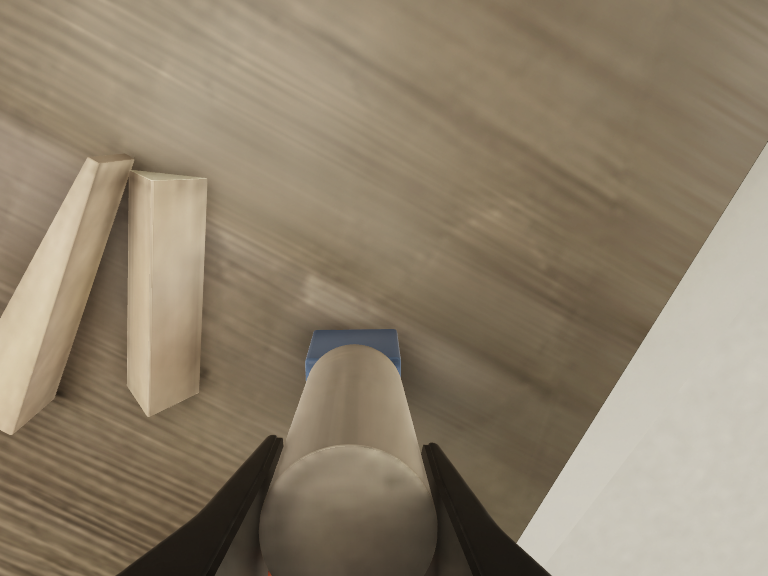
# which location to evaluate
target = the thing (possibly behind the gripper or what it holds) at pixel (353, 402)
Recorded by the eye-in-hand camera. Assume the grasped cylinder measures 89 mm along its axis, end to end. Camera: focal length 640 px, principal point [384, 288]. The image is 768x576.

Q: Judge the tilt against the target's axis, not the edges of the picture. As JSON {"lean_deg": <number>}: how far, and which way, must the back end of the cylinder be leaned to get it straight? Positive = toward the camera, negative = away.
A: {"lean_deg": -9}

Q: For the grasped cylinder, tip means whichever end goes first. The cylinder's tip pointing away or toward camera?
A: away

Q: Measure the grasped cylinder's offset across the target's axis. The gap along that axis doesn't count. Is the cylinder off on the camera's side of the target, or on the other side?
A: the camera's side
